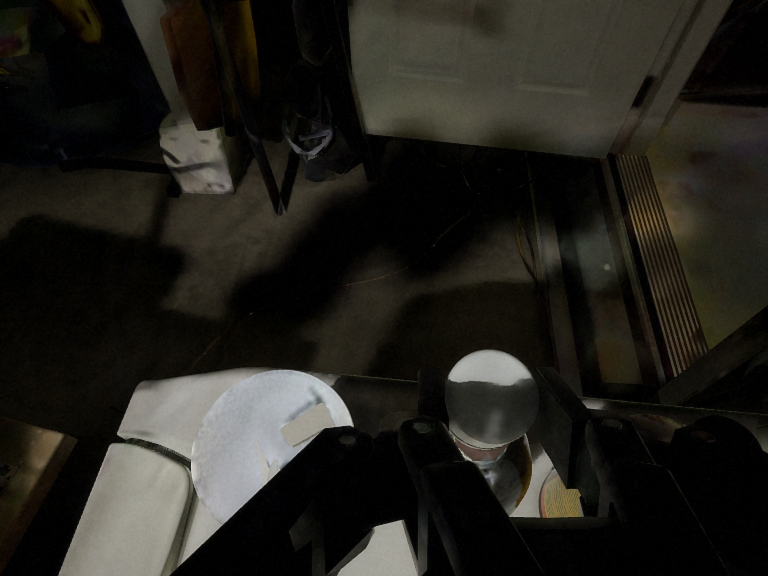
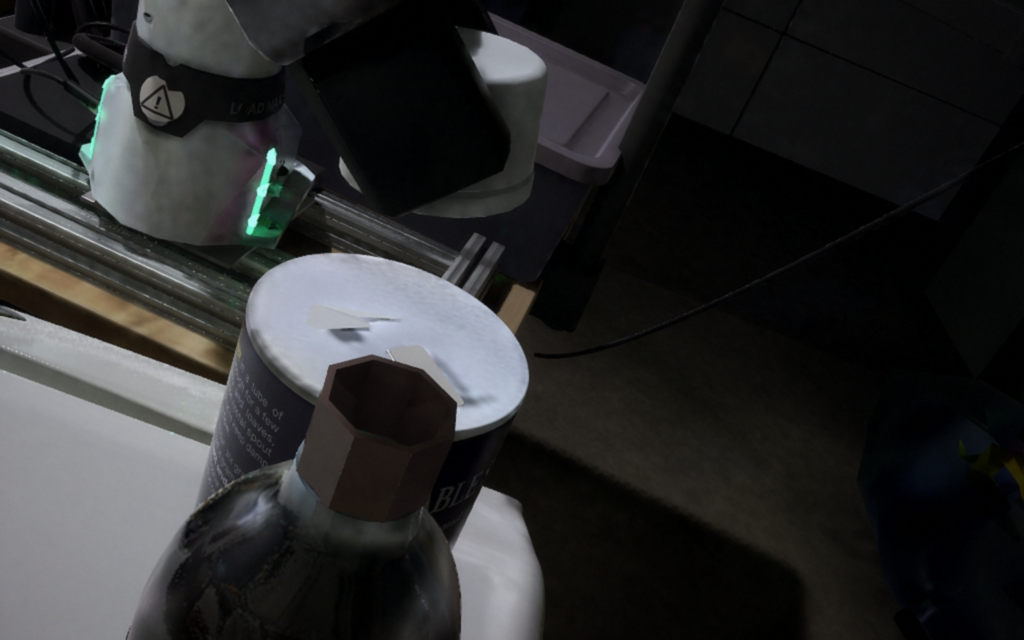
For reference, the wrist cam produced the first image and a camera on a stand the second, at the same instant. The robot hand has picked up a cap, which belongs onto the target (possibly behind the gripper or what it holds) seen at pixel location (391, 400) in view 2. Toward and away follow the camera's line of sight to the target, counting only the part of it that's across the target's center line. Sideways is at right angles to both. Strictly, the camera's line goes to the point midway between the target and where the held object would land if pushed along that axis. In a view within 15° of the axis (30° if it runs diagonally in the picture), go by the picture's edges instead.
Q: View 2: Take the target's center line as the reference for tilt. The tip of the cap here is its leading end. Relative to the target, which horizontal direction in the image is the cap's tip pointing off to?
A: Right
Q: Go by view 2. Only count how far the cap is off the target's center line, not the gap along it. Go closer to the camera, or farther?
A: Closer.
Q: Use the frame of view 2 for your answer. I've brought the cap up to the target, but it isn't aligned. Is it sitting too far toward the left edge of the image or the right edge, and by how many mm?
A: The left edge, 6.0 mm
